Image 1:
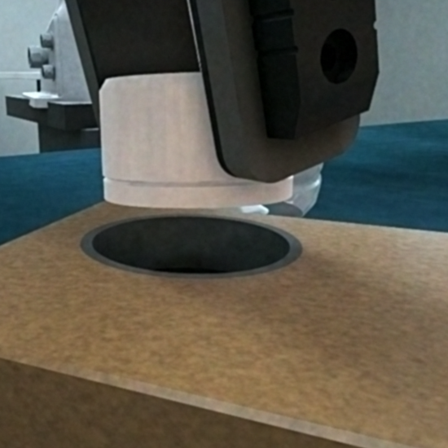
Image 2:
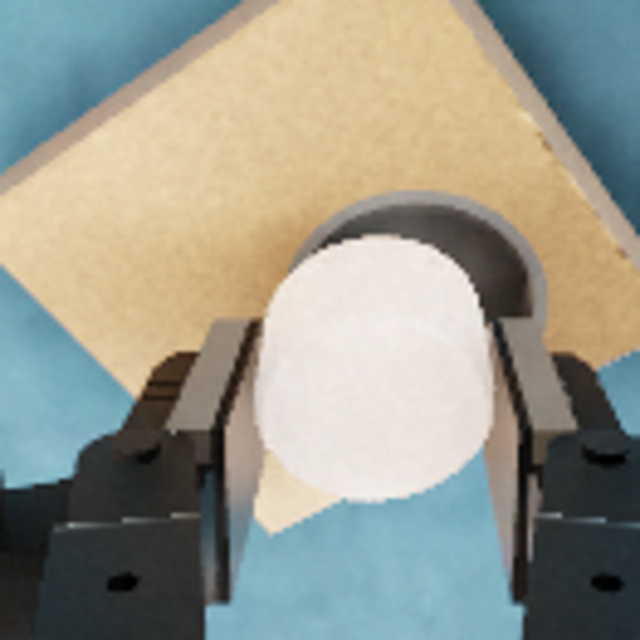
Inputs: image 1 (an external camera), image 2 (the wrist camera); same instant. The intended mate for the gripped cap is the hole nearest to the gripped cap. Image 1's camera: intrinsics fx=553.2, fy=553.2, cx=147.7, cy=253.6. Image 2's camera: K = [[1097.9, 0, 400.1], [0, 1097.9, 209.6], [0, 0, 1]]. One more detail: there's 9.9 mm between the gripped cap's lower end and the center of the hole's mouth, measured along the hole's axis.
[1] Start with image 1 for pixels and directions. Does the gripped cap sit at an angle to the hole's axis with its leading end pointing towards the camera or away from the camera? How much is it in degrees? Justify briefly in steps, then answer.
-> If it were straight, the gripped cap would be seen about 77° from end-on
It's seen about 81° from end-on
Its back end leans 81 - 77 = 4° away from the camera, so its leading end points towards the camera
Answer: Towards, 4 degrees
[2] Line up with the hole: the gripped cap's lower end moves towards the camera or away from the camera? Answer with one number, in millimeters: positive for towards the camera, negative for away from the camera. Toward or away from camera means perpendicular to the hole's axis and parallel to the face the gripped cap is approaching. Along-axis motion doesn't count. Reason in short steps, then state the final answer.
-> Image 1: leading end at [196, 197], hole at [189, 240]
Image 2: leading end at [374, 327], hole at [415, 306]
Let g be the gap along the axis, d the offset away from image 1's camera, and s the offset to the right in image 1
s ≈ 1.1 mm
In image 1 it looks 7.6 mm out along the axis: 0.96 g + 0.29 d = 7.6
In image 2 it looks -5.9 mm across the axis (right is positive): 0.84 d - 0.54 s = -5.9
Solving: g = 9.8 mm, d = -6.3 mm
Answer: -6.3
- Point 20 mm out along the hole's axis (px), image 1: [192, 135]
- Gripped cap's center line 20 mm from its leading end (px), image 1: [196, 78]
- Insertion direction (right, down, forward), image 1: [0.00, 0.95, 0.32]
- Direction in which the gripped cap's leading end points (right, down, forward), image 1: [0.03, 0.97, 0.26]
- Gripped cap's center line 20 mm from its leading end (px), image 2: [373, 414]
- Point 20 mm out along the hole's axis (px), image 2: [410, 385]
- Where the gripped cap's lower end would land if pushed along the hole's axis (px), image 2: [378, 291]
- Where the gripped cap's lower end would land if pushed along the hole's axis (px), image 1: [195, 250]
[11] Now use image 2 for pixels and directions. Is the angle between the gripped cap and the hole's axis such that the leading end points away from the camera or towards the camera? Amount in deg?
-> 0 degrees
